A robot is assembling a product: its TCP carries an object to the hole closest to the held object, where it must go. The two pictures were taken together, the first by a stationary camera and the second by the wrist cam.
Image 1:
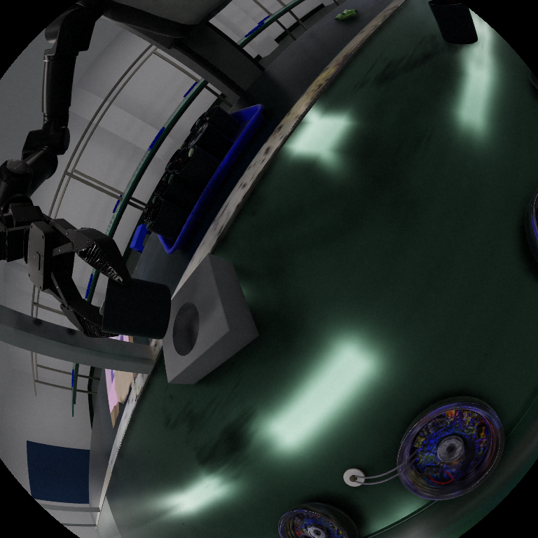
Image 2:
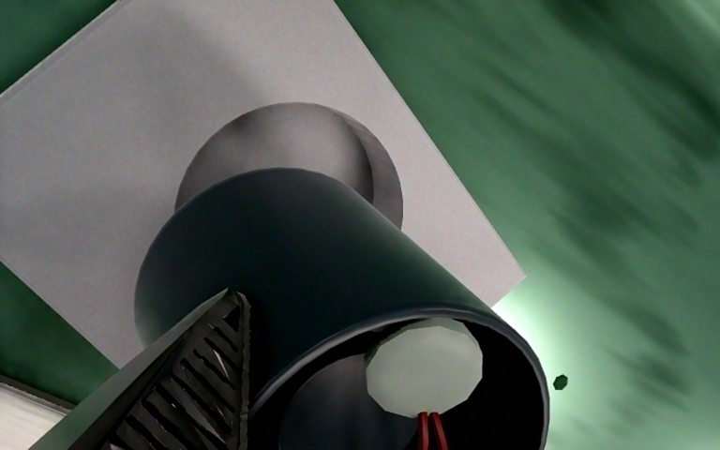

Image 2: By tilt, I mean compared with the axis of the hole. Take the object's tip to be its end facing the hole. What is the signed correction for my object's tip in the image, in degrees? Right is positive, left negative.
5°
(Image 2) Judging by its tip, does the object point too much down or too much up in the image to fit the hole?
up
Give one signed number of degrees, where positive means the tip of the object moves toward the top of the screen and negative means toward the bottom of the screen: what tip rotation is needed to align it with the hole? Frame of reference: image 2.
-8
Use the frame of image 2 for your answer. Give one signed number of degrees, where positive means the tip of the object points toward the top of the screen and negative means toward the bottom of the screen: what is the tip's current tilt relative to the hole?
8
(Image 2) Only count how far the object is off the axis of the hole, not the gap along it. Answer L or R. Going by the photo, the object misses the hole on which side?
L
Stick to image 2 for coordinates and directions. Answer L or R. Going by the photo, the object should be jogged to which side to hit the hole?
R
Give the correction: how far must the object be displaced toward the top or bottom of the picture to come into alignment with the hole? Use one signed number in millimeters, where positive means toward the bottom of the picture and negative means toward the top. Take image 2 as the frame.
-8.8 mm
